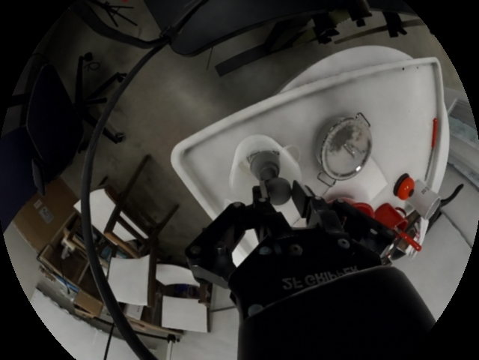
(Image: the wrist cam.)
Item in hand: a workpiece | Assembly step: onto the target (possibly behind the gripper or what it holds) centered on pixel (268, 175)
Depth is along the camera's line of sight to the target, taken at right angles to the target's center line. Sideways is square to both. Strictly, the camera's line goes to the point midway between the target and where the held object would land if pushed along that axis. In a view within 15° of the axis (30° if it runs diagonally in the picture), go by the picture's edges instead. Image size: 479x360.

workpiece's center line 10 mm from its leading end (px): (279, 194)
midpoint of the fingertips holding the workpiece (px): (278, 189)
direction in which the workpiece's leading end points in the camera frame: [0.02, -0.39, 0.92]
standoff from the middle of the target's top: 0.0252 m
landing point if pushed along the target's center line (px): (272, 178)
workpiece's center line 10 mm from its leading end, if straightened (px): (279, 196)
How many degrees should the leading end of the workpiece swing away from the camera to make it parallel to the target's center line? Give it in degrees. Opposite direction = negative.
-7.7
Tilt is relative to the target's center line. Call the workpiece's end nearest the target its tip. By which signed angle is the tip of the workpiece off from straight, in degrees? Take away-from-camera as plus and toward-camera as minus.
+7.7°
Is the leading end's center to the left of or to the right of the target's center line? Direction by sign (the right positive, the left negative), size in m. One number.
0.0031
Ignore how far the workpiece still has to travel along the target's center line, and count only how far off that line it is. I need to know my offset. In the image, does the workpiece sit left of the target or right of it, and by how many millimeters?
Right of it, 3.1 mm
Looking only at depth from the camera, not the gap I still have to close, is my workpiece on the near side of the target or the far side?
It's on the far side.
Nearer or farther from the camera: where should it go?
nearer
